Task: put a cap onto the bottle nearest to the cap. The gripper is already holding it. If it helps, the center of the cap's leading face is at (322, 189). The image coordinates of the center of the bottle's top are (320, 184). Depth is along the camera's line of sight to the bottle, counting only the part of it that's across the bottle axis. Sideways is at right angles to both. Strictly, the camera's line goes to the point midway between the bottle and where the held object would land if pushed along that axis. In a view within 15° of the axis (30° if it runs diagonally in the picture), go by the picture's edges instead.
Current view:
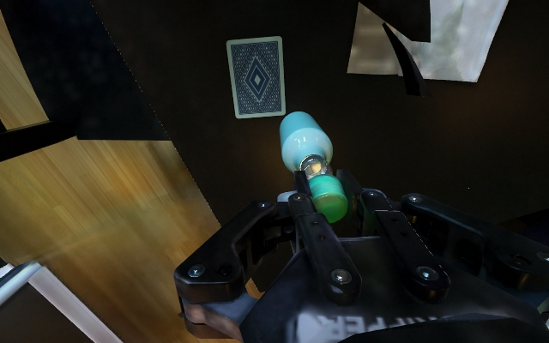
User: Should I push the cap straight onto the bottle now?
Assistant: No. Tilt the cap's tail end 3° to the right and 7° nearer to the camera, pivoting on its leading end. Move the cap 1.8 mm nearer to the camera. Then guide it straight on.

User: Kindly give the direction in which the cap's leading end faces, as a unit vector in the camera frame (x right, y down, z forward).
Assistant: [-0.02, -0.51, 0.86]

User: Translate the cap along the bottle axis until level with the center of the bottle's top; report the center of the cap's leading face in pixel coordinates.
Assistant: (321, 187)
